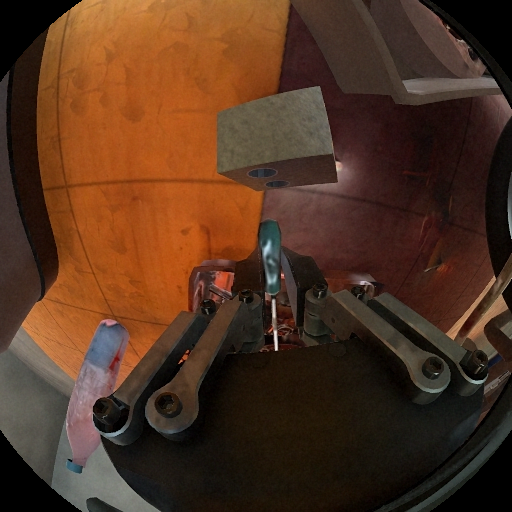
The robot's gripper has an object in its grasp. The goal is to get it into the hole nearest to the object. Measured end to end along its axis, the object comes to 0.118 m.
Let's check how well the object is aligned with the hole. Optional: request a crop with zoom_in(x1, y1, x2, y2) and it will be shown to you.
zoom_in(170, 160, 340, 330)
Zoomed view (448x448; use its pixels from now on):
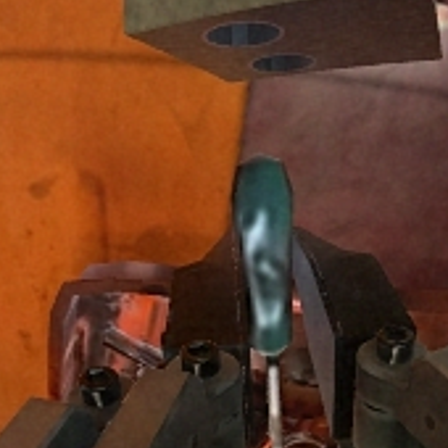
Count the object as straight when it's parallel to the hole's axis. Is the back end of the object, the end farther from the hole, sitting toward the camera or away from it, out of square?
Away from it
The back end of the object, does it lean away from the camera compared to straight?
Yes
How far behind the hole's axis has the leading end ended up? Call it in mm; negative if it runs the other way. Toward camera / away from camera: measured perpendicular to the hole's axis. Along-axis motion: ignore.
4
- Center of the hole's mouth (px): (243,35)
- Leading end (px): (259,152)
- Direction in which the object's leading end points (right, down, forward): [-0.07, -0.99, -0.15]
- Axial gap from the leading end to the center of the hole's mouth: 27 mm
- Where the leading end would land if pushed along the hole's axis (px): (252,39)
